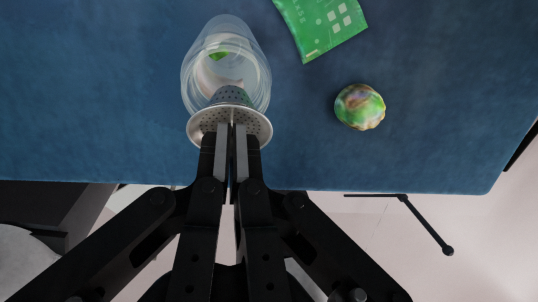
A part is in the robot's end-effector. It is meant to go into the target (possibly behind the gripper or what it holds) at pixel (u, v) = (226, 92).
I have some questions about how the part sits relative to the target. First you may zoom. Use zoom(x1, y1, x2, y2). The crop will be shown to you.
zoom(120, 40, 280, 200)
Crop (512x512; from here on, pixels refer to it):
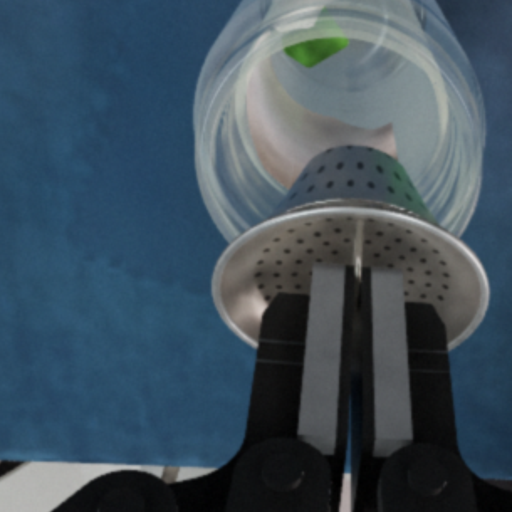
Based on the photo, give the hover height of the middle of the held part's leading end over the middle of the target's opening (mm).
8 mm
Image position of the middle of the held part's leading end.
(355, 184)
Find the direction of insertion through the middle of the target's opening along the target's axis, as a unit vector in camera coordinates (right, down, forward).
[-0.13, -0.49, 0.86]
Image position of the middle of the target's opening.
(342, 169)
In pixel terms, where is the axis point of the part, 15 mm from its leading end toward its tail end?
(354, 246)
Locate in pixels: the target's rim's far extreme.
(343, 284)
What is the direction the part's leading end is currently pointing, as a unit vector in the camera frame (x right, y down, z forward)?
[-0.06, -0.84, 0.54]
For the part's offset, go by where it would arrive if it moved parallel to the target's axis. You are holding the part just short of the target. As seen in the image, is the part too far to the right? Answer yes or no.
Yes
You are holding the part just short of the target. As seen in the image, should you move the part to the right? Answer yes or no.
No
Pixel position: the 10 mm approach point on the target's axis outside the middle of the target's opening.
(342, 186)
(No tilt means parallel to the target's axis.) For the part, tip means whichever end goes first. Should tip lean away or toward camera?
away
